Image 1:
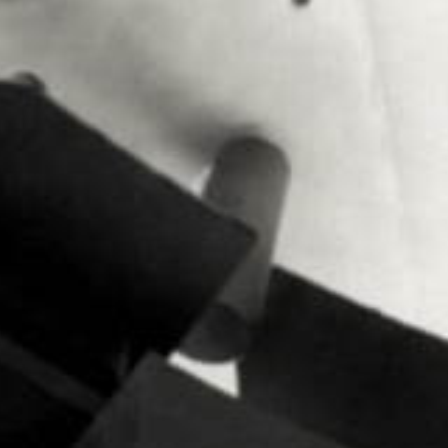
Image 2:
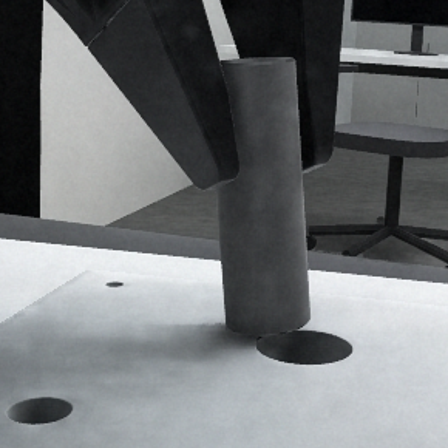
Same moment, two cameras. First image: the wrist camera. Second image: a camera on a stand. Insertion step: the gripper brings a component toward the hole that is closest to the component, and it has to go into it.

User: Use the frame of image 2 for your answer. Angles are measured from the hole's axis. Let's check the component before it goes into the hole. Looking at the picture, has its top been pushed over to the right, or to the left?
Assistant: Left
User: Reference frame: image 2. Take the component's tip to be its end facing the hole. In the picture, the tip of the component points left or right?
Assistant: right
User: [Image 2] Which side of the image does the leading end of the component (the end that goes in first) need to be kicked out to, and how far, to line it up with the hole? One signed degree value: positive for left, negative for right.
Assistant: 7°
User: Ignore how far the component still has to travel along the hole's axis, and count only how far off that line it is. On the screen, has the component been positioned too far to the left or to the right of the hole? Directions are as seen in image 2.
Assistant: It has been positioned too far to the left.
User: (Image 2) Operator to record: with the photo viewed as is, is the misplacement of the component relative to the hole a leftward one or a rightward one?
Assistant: Leftward
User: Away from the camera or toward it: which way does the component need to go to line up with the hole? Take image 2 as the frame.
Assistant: toward
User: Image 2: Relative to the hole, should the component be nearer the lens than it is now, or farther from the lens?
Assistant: Nearer
